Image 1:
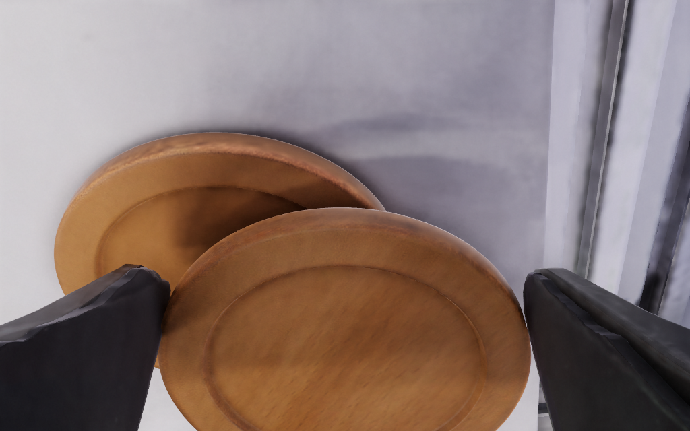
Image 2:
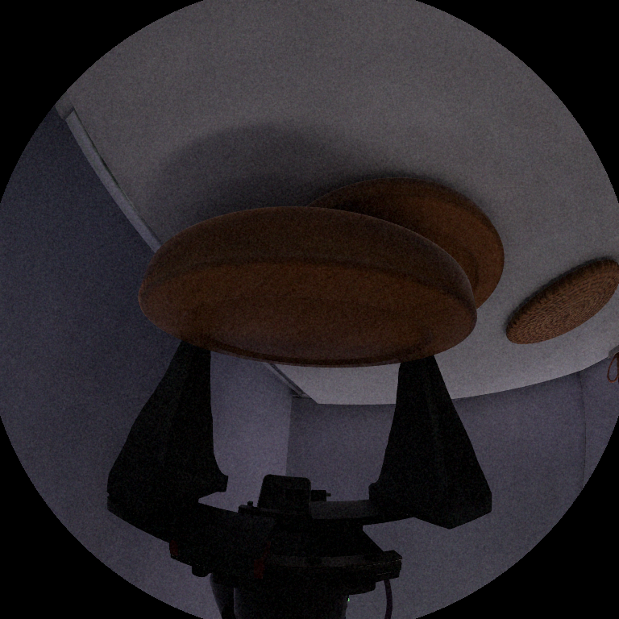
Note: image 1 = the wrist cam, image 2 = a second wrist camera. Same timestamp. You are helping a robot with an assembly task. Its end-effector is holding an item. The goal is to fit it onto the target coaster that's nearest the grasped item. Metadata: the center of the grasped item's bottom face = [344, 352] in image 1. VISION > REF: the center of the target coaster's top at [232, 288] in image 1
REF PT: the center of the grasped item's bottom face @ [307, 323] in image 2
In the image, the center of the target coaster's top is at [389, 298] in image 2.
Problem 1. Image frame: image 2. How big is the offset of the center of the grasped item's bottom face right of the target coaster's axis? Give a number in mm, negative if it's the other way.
-27.2
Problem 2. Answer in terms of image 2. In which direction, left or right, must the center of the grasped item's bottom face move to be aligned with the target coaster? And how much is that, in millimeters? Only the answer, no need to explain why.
27.2 mm right
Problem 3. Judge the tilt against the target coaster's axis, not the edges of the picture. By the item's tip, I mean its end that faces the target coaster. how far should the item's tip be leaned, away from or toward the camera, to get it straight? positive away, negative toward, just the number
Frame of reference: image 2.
+7.2°
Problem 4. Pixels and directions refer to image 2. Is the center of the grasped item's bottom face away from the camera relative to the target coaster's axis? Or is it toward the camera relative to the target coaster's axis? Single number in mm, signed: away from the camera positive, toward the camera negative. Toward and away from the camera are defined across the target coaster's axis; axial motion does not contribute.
-13.3
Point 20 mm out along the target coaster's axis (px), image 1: [223, 350]
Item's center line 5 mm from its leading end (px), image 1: [344, 367]
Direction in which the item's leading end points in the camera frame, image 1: [0.01, -0.58, 0.82]
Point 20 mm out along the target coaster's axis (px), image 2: [394, 349]
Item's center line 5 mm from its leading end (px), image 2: [306, 339]
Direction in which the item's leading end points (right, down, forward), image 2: [0.06, -0.93, 0.37]
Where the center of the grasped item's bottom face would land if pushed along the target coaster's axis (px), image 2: [311, 279]
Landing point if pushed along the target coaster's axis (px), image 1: [344, 304]
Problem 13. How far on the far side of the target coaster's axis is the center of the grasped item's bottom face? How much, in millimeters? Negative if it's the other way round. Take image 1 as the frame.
+3.9
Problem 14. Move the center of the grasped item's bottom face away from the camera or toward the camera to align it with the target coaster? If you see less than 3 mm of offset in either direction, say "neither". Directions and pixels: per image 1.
Toward
